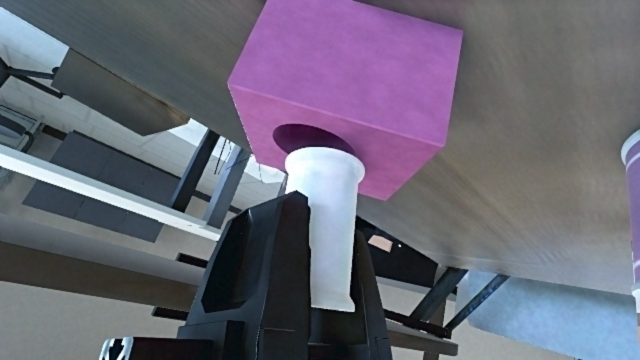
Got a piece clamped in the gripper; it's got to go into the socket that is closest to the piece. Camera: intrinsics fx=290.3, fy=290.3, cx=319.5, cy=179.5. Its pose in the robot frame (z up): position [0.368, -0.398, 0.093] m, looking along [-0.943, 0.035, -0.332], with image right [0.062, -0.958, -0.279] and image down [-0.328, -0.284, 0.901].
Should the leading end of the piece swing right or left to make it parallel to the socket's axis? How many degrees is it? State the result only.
8° right
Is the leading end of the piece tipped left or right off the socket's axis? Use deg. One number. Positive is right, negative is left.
-8
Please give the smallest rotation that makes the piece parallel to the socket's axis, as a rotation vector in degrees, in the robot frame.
[-9, -5, 0]
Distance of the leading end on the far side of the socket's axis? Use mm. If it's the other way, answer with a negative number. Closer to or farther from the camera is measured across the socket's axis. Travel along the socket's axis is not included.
0
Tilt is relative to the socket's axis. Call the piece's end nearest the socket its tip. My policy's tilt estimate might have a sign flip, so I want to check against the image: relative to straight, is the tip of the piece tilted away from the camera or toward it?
The tip is tilted away from the camera.
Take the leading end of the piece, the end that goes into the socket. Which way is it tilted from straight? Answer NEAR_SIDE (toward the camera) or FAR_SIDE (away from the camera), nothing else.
FAR_SIDE
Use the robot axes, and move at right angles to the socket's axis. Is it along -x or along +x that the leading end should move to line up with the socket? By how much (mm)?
0 mm
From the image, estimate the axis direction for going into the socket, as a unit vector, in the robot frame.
[0.00, 0.00, -1.00]
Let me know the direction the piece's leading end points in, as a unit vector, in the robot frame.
[-0.08, 0.15, -0.99]
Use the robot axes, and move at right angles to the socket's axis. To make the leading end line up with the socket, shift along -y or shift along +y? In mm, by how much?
6 mm +y
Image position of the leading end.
(324, 167)
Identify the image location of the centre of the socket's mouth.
(314, 148)
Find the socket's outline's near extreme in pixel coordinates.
(319, 128)
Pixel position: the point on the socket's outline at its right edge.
(355, 162)
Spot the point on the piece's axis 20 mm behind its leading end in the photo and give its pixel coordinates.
(318, 218)
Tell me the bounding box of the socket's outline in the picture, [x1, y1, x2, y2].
[272, 123, 356, 168]
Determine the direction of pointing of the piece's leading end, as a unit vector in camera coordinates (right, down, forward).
[0.12, -0.90, 0.41]
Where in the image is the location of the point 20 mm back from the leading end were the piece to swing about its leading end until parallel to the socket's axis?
(309, 217)
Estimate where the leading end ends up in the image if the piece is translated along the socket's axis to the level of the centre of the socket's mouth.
(329, 153)
